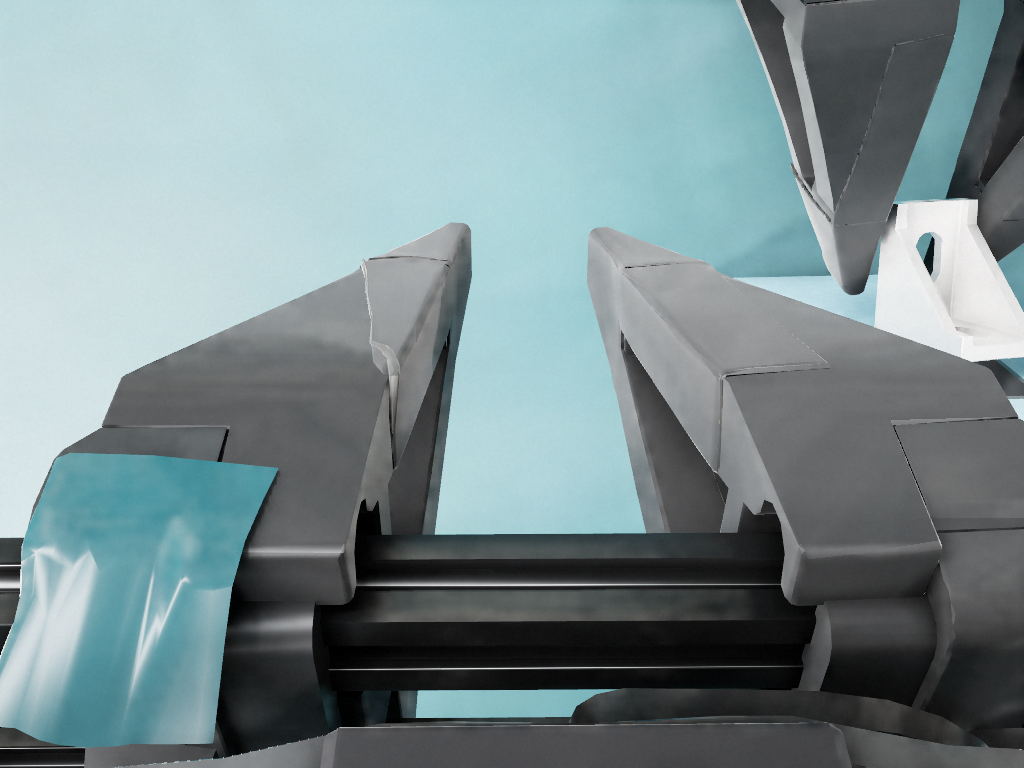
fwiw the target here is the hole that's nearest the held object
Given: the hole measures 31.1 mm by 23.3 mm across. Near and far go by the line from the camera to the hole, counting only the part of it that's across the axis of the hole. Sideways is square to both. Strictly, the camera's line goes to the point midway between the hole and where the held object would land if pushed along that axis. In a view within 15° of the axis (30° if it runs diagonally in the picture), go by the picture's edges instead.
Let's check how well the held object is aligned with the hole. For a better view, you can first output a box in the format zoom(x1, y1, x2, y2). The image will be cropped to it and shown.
zoom(664, 130, 1024, 490)
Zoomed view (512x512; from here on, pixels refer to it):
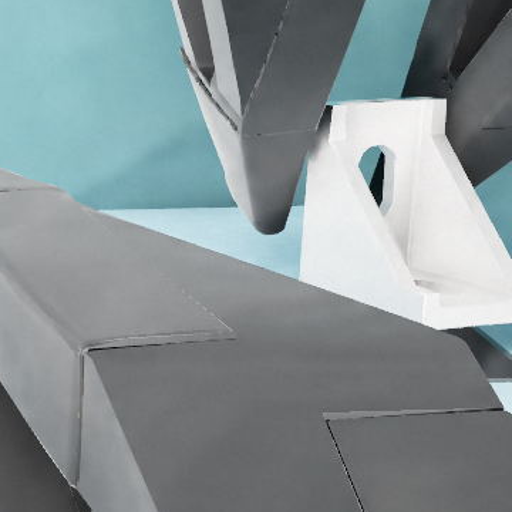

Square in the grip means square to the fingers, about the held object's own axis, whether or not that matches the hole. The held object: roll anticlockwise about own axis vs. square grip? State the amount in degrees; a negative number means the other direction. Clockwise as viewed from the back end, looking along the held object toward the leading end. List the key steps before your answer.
Across its leading end, its midline runs from (354, 310) to (477, 299)
Square in the fingers, that would run from (347, 307) to (485, 302)
So it's rolled about 11° anticlockwise
Final answer: 11

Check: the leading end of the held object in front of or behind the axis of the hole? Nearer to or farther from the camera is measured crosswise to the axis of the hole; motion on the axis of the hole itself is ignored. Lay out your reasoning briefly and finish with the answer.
Leading end at (416, 305), hole at (403, 337)
Gap along the axis ≈ 5.9 mm
Pushed straight in, it lands at (410, 344)
Its miss has a component of 5.7 px toward the viewer
Scale that way ≈ 2.38 px/mm
Offset = 5.7 / 2.38 = 2.4 mm
Final answer: in front

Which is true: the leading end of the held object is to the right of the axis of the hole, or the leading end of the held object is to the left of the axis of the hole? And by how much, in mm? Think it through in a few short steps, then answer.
Leading end at (416, 305), hole at (403, 337)
Gap along the axis ≈ 5.9 mm
Pushed straight in, it lands at (410, 344)
Its miss has a component of 8.2 px to the right
Scale that way ≈ 7.6 px/mm
Offset = 8.2 / 7.6 = 1.1 mm
Final answer: right, 1.1 mm

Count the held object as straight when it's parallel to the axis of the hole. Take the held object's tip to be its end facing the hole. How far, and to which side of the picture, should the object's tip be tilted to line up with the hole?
4° to the left

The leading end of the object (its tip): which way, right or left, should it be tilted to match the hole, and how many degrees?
Left, 4°

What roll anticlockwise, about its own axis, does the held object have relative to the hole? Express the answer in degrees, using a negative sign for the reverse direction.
13

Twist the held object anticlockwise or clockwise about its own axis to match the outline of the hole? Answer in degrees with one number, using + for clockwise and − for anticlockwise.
13

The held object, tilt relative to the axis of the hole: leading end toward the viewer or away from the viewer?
toward
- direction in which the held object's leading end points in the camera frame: [0.03, 0.97, 0.25]
